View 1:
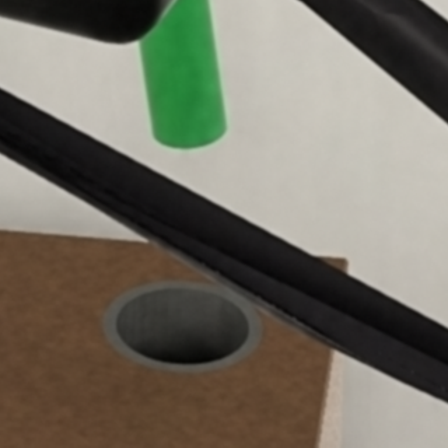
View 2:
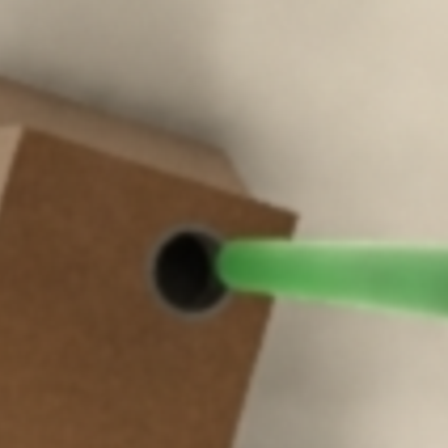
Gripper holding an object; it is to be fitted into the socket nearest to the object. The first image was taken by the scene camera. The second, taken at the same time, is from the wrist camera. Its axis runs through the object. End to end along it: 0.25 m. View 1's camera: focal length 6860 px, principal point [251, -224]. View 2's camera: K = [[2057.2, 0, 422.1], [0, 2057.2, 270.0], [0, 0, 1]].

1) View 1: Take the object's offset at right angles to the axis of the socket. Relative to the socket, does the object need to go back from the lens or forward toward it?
Forward toward the lens, 2.3 mm.
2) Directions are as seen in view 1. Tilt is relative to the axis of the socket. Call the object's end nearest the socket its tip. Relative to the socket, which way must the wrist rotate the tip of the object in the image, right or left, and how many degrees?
Left, 7 degrees
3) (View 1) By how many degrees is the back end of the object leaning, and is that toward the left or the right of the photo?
7°, toward the left.
